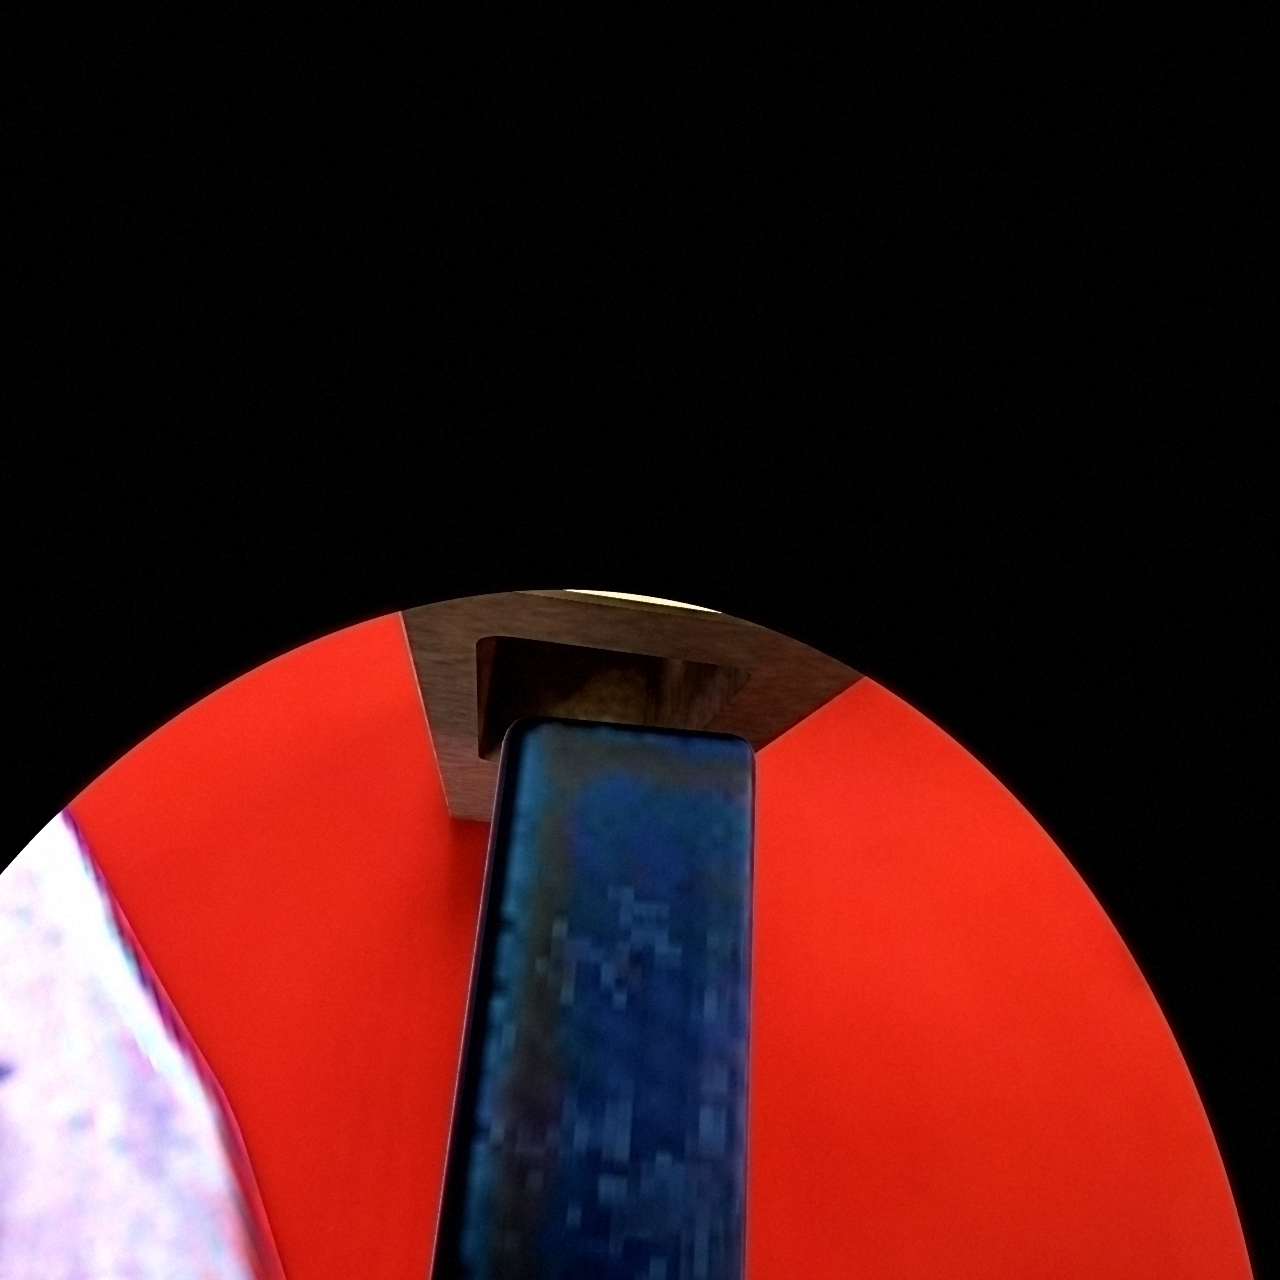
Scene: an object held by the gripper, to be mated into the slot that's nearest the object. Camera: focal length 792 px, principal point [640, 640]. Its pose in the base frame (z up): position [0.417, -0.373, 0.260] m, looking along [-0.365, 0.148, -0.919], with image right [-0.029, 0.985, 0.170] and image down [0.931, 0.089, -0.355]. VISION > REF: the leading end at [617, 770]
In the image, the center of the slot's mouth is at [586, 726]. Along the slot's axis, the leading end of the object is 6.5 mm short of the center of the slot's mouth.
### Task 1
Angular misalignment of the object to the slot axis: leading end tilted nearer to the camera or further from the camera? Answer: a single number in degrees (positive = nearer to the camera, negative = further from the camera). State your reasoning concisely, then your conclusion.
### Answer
If it were straight, the object would be seen about 78° from end-on
It's seen about 79° from end-on
Its rear end leans 79 - 78 = 1° further from the camera, so its leading end points nearer to the camera
Answer: 1
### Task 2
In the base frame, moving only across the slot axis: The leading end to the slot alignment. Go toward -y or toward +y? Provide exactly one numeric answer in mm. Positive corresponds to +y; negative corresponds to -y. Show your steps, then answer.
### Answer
Move to the right ≈ -6.0 mm, along [0.05, 0.99, 0.10]
Move further from the camera ≈ -3.1 mm, along [0.00, 0.10, -0.99]
y: -6.0 × 0.99 + -3.1 × 0.1 = -6.2 mm
Answer: -6.2
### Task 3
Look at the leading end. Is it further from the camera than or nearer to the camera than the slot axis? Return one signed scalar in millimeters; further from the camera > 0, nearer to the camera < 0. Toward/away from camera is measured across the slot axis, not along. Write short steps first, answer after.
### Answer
Leading end at [617, 770], slot at [586, 726]
Gap along the axis ≈ 6.5 mm
Pushed straight in, it lands at [620, 733]
Its miss has a component of 4.6 px further from the camera
Scale that way ≈ 1.51 px/mm
Offset = 4.6 / 1.51 = 3.0 mm
Answer: 3.0
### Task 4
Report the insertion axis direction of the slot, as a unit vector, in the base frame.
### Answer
[-1.00, 0.05, 0.00]
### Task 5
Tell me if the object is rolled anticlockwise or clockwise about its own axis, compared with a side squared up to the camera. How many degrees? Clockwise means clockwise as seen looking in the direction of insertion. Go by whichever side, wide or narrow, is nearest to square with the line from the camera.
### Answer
Clockwise, 3 degrees
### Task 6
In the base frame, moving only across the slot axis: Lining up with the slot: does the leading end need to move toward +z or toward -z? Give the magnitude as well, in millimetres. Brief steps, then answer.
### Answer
Move to the right ≈ -6.0 mm, along [0.05, 0.99, 0.10]
Move further from the camera ≈ -3.1 mm, along [0.00, 0.10, -0.99]
z: -6.0 × 0.1 + -3.1 × -0.99 = 2.5 mm
Answer: +z, 2.5 mm
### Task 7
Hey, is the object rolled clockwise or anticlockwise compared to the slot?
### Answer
Anticlockwise
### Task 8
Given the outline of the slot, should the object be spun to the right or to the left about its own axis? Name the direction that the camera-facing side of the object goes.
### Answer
Right
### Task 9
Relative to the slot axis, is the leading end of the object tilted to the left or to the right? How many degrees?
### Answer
0 degrees
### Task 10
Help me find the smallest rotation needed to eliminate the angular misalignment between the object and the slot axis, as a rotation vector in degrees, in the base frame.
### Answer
[0, -1, 0]
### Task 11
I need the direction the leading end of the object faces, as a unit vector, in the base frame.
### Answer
[-1.00, 0.04, 0.02]
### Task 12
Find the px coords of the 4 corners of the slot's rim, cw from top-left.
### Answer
[475, 631], [760, 670], [649, 779], [478, 760]
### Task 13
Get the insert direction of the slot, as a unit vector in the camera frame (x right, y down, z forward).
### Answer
[0.07, -0.93, 0.37]
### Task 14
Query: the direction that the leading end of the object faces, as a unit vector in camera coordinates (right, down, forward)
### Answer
[0.07, -0.93, 0.35]
